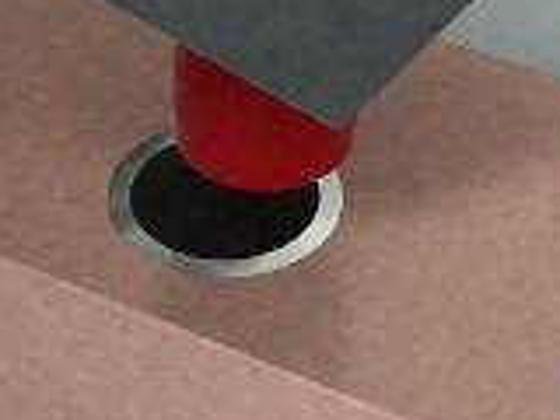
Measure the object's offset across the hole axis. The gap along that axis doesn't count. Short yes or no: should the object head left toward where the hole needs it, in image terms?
Yes
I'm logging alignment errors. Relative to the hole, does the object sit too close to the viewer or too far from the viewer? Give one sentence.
It sits too close to the viewer.
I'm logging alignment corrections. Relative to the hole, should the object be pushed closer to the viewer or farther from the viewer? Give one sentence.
It should be pushed farther from the viewer.
